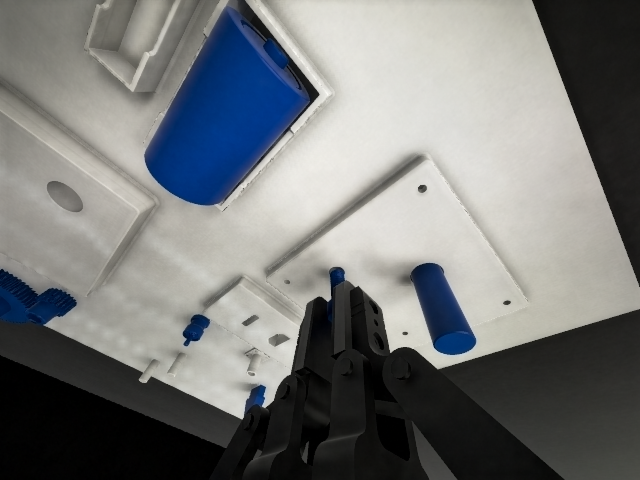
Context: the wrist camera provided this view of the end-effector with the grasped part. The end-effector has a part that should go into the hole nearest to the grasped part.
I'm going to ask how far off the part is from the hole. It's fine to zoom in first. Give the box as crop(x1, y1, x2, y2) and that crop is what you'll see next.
crop(290, 220, 390, 320)
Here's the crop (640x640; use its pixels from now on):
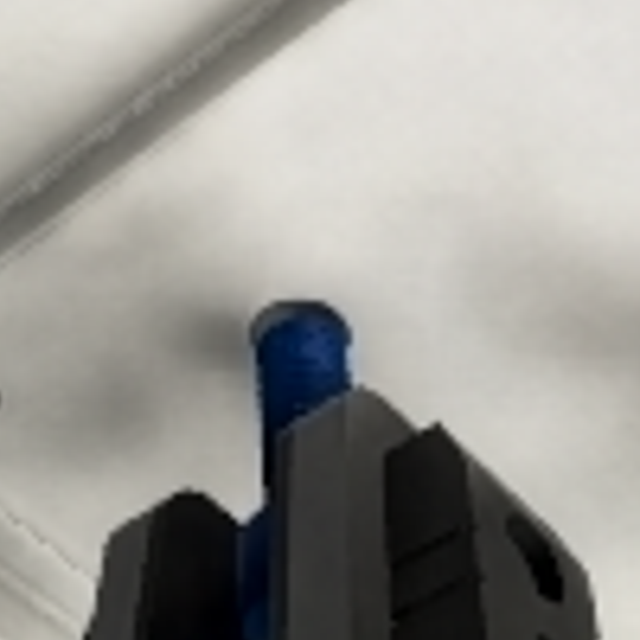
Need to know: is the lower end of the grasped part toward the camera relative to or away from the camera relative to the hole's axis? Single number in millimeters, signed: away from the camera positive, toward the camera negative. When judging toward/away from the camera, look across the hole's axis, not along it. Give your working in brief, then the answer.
Leading end at [301, 345], hole at [299, 337]
Gap along the axis ≈ 0.9 mm
Pushed straight in, it lands at [301, 338]
Its miss has a component of 1.0 px away from the camera
Scale that way ≈ 8.39 px/mm
Offset = 1.0 / 8.39 = 0.1 mm
So: 0.1
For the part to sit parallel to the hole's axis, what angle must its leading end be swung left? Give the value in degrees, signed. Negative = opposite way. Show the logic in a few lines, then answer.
Leading end at [301, 345]
10 mm back along its center line: [308, 434]
If it were straight, that would be at [295, 425]
The difference has a component of 13.6 px right
At about 11.94 px/mm, that's 13.6 / 11.94 = 1.1 mm
Its rear end leans asin(1.1 / 10) = 6° that way, so its leading end points left
So: -6
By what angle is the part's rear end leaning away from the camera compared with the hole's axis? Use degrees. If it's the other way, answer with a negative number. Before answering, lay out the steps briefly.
If it were straight, the part would be seen about 42° from end-on
It's seen about 48° from end-on
Its rear end leans 48 - 42 = 6° away from the camera, so its leading end points toward the camera
So: 6
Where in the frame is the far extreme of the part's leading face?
[298, 376]
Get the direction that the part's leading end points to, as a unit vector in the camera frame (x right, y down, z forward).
[-0.01, -0.64, 0.77]
